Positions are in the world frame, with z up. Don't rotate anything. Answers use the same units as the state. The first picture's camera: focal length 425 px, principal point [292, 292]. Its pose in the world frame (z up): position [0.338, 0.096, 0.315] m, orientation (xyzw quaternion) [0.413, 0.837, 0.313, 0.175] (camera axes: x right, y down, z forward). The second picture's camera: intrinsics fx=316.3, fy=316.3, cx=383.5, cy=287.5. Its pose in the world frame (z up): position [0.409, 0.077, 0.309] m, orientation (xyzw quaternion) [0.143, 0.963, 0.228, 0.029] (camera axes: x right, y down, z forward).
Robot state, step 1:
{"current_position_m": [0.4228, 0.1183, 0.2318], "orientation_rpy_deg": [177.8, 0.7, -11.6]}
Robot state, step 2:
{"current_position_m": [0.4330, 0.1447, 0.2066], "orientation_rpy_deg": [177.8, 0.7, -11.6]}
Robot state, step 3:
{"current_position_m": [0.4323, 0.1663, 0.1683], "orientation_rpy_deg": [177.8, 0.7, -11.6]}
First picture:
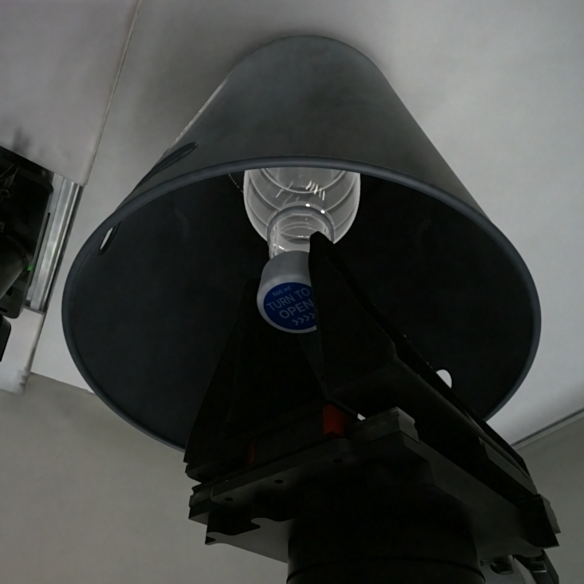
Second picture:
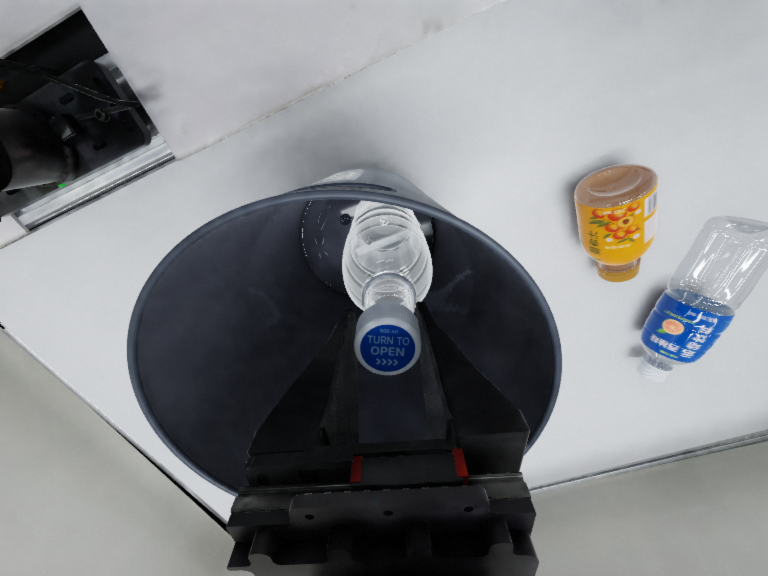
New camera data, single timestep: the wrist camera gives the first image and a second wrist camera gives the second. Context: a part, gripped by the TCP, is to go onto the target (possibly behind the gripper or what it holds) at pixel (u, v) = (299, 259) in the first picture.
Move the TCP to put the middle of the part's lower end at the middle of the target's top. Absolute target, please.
[0.4306, 0.1652, 0.1559]

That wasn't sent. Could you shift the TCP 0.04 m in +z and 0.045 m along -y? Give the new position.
[0.4323, 0.1213, 0.2083]
